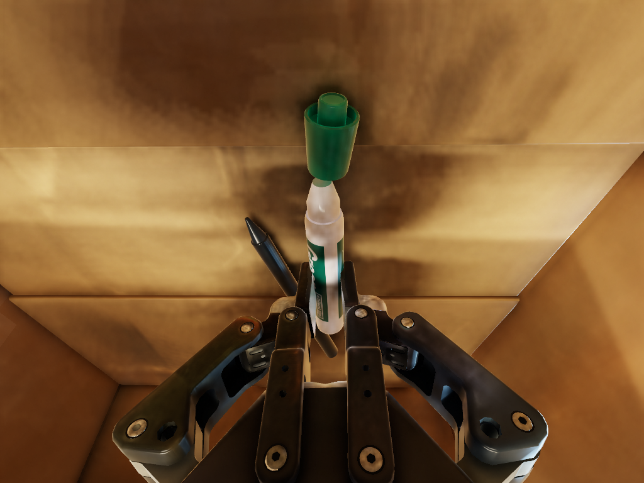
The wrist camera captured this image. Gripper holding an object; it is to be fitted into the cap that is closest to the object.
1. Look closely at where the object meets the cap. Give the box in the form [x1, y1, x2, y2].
[240, 100, 400, 260]
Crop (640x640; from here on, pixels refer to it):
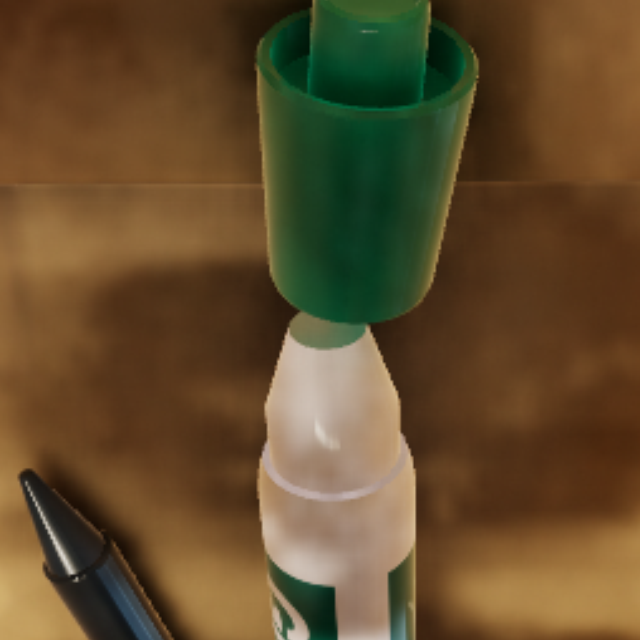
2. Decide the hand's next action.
Tilt the object's rear end 6 degrees left and 5 degrees to the far side, pivoting on its leading end. Shift the object 2.0 mm right and 1.8 mm to the far side. Then push it straight in.
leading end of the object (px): (327, 326)
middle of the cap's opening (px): (351, 273)
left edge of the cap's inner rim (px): (277, 268)
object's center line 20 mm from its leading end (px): (336, 475)
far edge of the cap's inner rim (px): (353, 229)
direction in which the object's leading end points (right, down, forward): [-0.05, -0.71, -0.70]
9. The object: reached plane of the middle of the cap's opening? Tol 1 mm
no
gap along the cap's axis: 5.5 mm
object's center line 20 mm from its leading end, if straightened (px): (319, 465)
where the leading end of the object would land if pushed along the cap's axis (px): (330, 283)
